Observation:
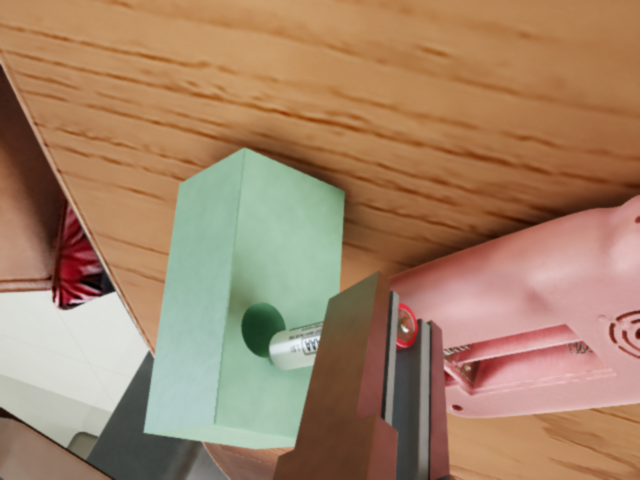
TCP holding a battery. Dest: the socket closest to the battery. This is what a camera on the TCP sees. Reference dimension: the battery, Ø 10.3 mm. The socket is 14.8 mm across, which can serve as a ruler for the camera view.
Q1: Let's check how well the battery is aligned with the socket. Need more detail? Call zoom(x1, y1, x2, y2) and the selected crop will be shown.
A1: zoom(180, 270, 360, 450)
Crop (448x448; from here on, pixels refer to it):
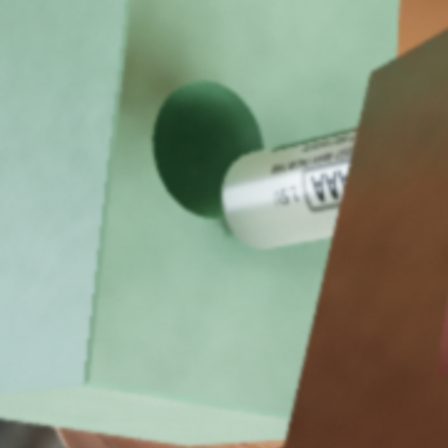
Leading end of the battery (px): (257, 201)
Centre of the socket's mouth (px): (209, 149)
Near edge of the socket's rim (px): (154, 161)
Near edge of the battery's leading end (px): (220, 210)
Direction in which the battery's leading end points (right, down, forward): [-0.66, 0.24, 0.71]
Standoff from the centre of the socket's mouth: 1.3 mm
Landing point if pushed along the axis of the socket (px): (249, 202)

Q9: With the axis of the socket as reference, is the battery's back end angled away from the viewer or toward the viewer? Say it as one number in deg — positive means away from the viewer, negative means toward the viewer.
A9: 0

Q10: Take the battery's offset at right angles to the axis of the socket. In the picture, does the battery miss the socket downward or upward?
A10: It misses downward in the picture.

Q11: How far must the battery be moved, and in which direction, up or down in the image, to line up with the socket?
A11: 6.5 mm up

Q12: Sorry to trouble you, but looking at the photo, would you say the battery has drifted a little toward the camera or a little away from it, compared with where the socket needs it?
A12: away
